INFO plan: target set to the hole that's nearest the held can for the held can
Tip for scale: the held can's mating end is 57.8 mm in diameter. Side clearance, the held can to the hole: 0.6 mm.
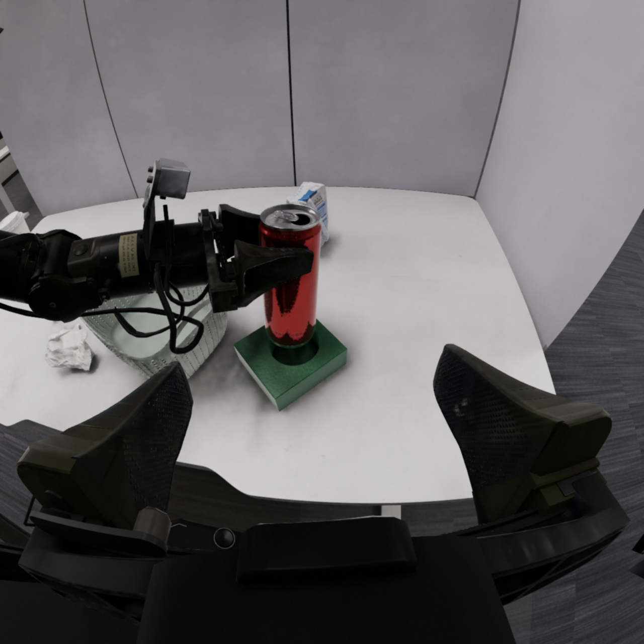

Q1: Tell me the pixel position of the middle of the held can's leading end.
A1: [290, 332]
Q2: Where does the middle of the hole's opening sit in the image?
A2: [294, 343]
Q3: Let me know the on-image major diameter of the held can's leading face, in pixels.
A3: 45
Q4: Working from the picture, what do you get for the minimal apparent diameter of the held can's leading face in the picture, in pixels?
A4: 32
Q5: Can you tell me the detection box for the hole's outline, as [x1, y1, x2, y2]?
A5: [269, 323, 319, 365]
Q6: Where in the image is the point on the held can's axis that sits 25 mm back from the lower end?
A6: [290, 316]
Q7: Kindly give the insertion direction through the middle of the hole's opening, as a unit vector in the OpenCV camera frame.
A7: [0.02, 0.61, 0.79]
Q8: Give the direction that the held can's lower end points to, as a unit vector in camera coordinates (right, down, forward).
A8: [-0.06, 0.73, 0.68]
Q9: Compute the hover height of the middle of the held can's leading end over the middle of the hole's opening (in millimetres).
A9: 5.9
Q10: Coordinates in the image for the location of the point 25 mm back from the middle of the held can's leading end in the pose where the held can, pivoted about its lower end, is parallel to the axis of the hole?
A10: [288, 319]
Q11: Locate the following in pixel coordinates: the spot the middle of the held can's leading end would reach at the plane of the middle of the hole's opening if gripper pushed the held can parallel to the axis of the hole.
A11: [290, 335]
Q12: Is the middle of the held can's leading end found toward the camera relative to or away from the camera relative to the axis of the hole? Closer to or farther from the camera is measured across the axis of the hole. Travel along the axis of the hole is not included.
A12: away
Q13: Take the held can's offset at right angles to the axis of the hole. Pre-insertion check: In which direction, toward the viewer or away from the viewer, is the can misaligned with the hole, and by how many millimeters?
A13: Away from the viewer, 12.8 mm
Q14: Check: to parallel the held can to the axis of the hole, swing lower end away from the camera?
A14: yes
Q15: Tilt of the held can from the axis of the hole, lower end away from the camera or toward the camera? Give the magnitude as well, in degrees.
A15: 8 deg toward
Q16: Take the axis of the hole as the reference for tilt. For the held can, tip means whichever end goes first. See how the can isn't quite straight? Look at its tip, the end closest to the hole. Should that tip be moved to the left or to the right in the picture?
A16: Right
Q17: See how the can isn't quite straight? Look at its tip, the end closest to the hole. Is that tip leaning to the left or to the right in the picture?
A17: Left
